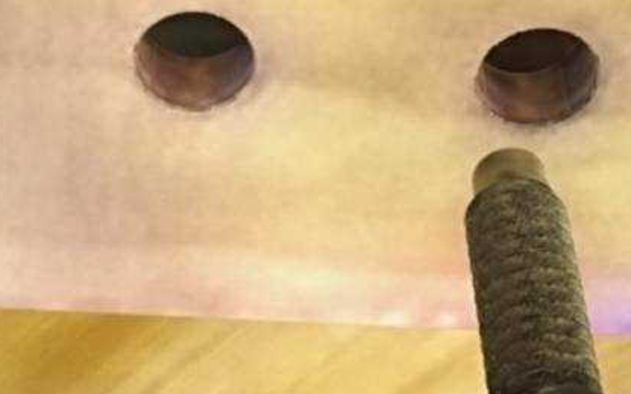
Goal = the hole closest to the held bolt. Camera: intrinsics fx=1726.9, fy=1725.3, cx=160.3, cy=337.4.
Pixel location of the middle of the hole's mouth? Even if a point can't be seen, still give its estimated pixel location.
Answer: (536, 79)
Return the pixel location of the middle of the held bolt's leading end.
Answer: (508, 172)
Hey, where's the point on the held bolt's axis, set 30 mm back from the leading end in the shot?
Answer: (538, 363)
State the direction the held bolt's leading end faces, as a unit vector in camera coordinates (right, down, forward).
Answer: [0.03, -0.72, 0.69]
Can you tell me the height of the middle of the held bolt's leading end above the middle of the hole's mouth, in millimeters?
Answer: 12.9 mm
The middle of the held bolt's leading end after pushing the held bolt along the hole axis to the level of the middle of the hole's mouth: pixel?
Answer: (497, 103)
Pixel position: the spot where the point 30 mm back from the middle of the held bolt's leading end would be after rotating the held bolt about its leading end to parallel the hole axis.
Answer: (537, 361)
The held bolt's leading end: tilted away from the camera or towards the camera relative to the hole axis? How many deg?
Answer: towards, 1 degree
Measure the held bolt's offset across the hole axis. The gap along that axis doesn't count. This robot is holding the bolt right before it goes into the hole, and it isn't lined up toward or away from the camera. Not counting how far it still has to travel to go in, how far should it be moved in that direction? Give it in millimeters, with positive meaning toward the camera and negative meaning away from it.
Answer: +2.5 mm
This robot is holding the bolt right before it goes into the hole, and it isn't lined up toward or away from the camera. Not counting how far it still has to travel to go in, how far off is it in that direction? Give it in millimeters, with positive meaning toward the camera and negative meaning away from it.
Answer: -2.5 mm
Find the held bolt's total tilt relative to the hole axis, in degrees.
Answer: 1 degree
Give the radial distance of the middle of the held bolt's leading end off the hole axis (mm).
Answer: 5.6 mm
